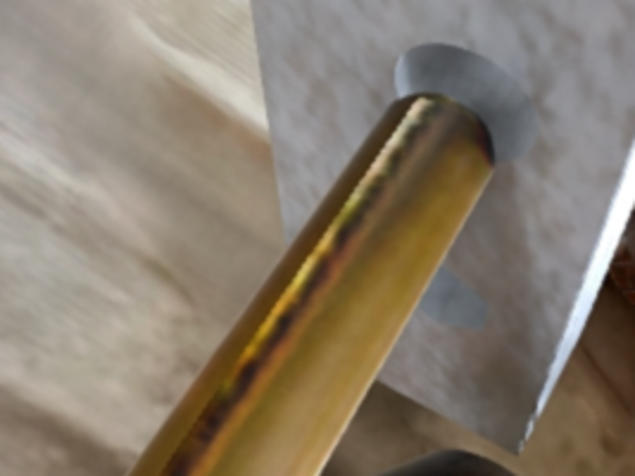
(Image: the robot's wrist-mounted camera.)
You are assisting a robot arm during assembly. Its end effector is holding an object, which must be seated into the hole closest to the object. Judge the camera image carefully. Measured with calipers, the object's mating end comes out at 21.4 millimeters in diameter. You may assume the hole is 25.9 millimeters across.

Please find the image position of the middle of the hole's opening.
(463, 105)
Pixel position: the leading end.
(447, 129)
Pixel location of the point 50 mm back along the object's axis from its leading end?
(287, 365)
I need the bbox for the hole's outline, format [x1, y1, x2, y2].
[394, 43, 538, 162]
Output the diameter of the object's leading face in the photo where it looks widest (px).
113 px
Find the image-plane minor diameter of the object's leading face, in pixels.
65 px
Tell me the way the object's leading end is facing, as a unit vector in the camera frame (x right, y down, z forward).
[0.53, -0.72, 0.44]
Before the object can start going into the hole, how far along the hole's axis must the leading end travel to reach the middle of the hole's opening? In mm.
2 mm
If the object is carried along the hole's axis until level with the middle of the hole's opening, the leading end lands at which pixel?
(453, 120)
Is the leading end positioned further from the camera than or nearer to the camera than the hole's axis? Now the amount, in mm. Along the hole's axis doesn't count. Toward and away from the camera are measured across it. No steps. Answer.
Further, 5 mm
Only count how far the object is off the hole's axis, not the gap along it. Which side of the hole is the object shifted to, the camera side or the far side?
The far side, 5 mm.
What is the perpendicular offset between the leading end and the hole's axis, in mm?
5 mm
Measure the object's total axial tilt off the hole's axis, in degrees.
0.5 deg
